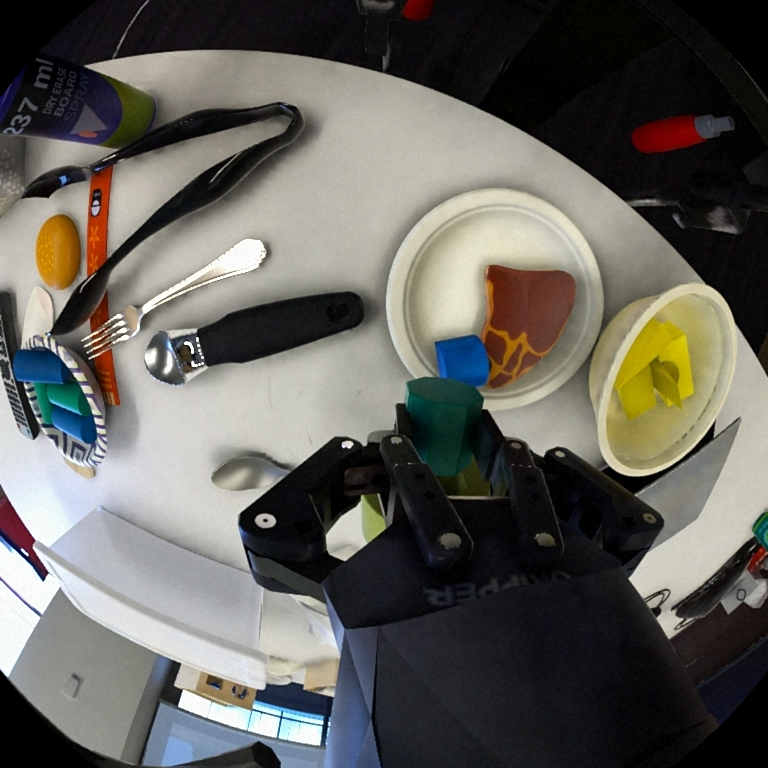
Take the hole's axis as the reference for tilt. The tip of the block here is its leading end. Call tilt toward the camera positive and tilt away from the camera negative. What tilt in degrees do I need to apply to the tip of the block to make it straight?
-5°

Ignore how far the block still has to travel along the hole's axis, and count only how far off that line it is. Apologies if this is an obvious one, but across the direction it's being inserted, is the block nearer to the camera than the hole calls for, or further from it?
nearer

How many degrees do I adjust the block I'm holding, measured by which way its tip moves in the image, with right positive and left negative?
2°

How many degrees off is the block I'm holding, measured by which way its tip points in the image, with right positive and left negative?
-2°

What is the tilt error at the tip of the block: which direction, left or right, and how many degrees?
Left, 2°
